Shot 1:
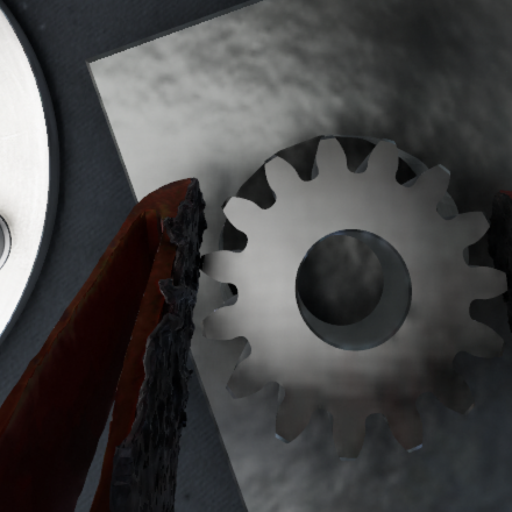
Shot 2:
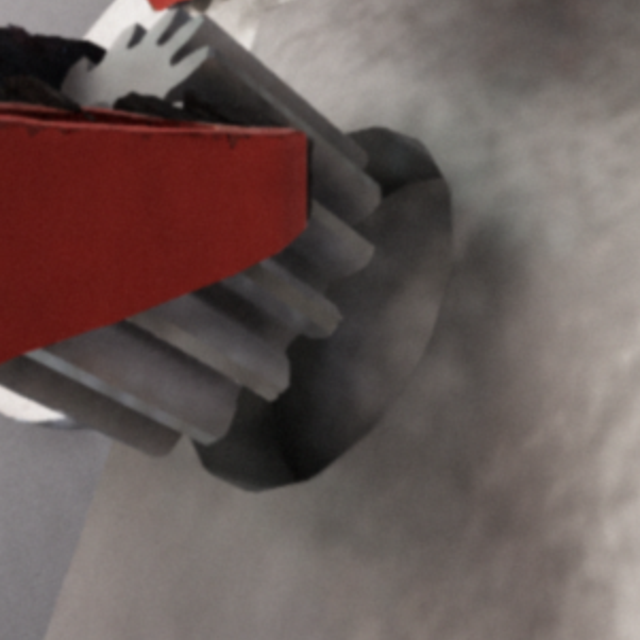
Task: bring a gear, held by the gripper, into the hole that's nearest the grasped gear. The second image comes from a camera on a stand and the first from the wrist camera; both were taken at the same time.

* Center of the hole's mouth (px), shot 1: (344, 260)
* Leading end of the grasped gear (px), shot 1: (339, 279)
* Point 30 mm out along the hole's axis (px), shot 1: (373, 298)
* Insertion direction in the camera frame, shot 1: [-0.04, 0.08, 1.00]
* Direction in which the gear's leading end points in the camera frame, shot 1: [0.02, 0.23, 0.97]
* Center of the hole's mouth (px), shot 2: (307, 295)
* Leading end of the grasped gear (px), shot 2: (243, 285)
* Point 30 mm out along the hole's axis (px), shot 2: (79, 194)
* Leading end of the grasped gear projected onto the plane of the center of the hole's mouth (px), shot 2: (292, 306)
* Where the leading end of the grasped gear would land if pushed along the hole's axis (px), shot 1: (334, 271)

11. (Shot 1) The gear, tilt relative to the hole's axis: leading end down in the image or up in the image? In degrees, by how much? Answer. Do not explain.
9° down

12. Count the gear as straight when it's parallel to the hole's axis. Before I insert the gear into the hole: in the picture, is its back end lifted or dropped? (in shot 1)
Lifted

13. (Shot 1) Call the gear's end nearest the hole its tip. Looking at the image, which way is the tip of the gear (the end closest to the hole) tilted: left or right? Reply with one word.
right

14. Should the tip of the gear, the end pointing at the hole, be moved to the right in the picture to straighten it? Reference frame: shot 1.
No

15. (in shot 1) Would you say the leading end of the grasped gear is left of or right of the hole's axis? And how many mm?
1.8 mm left

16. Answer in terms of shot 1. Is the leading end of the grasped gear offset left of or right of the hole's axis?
Left

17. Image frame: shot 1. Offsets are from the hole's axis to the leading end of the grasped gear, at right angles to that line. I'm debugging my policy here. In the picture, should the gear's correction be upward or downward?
Upward

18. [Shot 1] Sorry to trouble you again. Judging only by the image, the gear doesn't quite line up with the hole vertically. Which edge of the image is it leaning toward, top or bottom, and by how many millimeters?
Bottom, 2.0 mm
